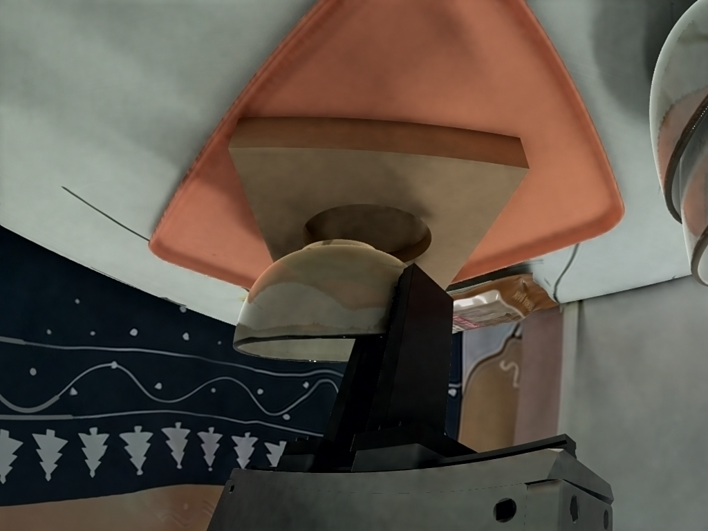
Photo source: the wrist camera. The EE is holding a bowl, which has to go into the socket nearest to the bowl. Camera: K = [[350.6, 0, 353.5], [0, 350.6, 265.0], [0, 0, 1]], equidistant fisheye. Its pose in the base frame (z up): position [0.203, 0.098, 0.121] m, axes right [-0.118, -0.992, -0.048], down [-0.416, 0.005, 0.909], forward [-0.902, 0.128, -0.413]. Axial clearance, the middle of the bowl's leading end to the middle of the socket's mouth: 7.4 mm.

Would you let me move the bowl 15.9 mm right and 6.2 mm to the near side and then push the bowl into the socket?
Not yet. Tilt the bowl's back end 4° left and 4° to the near side, pivoting on its leading end. Then make that move, and guide it straight in.

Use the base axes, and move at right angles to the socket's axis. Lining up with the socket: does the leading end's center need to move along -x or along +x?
+x

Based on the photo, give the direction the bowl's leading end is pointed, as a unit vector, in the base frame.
[0.07, 0.06, -1.00]

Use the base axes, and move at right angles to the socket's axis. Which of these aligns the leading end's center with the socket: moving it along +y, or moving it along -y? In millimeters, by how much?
16.7 mm -y

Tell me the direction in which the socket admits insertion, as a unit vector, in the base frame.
[0.00, 0.00, -1.00]

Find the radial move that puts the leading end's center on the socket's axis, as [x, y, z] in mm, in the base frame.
[3.8, -16.7, 0.0]
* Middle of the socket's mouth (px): x=366, y=240
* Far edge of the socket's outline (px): x=363, y=267
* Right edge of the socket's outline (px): x=430, y=244
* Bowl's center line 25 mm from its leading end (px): x=339, y=296
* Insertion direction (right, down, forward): [0.05, -0.91, 0.41]
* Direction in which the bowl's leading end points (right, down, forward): [-0.02, -0.94, 0.35]
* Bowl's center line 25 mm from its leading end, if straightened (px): x=335, y=295
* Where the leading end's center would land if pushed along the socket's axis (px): x=339, y=244
